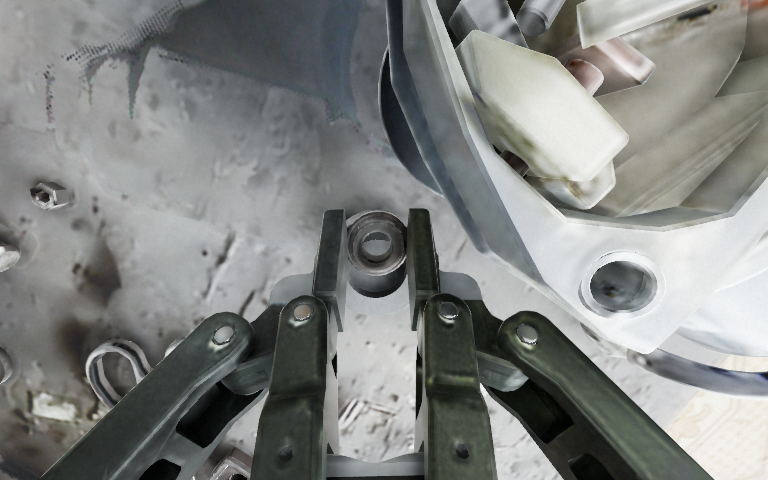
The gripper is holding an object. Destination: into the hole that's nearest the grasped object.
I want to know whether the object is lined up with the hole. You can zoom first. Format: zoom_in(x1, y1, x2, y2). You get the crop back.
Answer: zoom_in(310, 140, 490, 320)
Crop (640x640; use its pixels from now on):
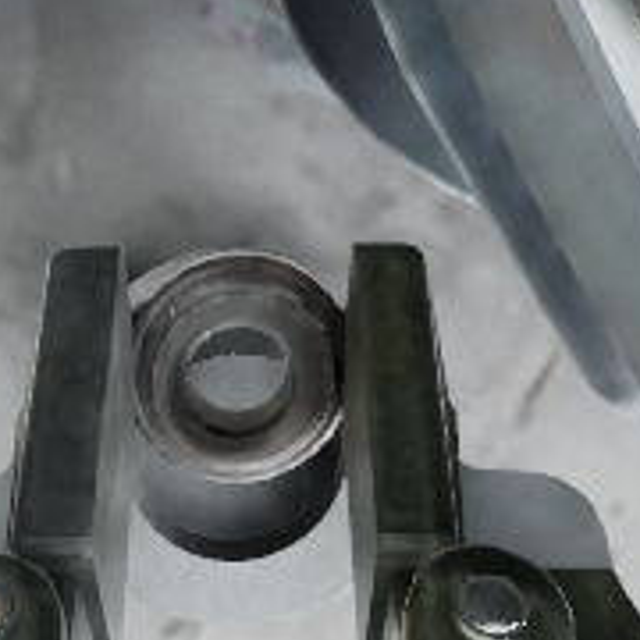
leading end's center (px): (239, 361)
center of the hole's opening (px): (236, 460)
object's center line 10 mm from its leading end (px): (238, 379)
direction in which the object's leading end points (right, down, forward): [-0.02, -0.18, 0.98]
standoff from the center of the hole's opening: 2 mm
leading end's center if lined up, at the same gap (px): (236, 466)
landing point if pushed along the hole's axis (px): (239, 356)
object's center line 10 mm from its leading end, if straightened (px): (239, 387)
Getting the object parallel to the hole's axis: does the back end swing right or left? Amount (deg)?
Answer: 0°
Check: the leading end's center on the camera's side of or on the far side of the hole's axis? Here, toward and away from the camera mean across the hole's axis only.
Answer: camera's side
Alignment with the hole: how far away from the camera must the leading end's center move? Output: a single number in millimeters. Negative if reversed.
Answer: 13
